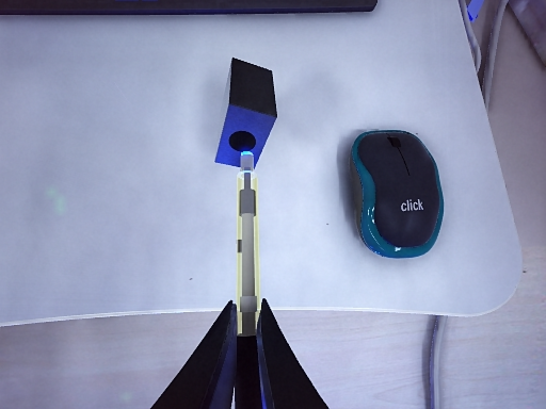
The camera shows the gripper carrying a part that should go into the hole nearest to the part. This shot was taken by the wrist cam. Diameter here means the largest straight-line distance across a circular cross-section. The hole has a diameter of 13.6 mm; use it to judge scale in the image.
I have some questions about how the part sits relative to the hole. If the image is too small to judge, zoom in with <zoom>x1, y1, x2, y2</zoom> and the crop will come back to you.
<zoom>180, 120, 290, 230</zoom>
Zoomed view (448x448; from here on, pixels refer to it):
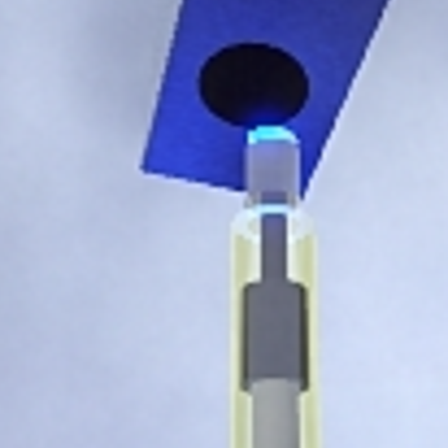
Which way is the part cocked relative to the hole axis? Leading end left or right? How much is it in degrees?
left, 0.7°
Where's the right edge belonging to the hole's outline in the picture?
(309, 89)
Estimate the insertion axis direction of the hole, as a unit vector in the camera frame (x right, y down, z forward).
[-0.06, -0.82, 0.57]
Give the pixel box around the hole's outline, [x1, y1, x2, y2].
[197, 42, 309, 129]
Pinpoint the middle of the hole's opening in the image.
(253, 87)
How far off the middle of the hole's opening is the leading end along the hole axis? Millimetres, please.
8 mm
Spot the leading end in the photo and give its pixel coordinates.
(272, 141)
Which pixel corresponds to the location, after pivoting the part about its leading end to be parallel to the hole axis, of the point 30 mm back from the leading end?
(272, 347)
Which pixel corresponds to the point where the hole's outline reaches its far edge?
(253, 129)
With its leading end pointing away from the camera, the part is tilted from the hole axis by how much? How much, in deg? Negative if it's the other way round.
-14.0
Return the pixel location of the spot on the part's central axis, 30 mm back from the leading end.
(275, 378)
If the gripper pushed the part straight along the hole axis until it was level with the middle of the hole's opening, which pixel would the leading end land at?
(272, 93)
